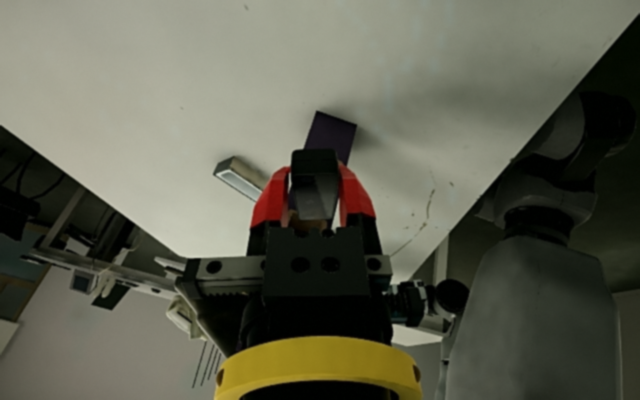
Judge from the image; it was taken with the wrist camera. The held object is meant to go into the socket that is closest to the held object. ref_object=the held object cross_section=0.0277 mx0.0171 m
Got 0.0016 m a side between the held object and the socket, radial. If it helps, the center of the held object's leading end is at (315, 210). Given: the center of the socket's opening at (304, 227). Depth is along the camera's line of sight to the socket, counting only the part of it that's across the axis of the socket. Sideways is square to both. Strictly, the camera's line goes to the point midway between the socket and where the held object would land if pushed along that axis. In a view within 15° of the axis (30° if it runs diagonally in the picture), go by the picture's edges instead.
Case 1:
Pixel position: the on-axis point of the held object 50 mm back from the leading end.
(314, 187)
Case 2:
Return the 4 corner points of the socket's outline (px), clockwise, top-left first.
(291, 211), (324, 222), (318, 243), (284, 232)
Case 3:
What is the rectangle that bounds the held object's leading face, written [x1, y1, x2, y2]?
[300, 200, 330, 220]
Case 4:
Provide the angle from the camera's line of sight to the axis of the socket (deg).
21°
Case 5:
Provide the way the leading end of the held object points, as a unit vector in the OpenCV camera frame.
[-0.01, 0.34, 0.94]
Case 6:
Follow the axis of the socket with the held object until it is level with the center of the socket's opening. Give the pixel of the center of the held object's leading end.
(310, 219)
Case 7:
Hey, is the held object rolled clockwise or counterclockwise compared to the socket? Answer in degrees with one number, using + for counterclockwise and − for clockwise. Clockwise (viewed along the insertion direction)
17
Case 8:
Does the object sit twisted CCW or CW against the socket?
It sits twisted 17° CCW.
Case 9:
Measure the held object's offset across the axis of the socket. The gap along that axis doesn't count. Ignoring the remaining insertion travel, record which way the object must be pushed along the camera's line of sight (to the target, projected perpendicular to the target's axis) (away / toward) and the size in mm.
Toward, 9 mm
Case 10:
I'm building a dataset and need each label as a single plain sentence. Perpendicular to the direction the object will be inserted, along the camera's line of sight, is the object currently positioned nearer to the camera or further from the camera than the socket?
It is positioned further from the camera.
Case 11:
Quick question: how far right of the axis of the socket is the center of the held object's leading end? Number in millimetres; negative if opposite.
1
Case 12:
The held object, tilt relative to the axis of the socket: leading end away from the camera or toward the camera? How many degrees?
Away, 9°
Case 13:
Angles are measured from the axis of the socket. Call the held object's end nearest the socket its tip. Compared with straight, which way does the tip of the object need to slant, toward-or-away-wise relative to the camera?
Toward the camera
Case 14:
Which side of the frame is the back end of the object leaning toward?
Left
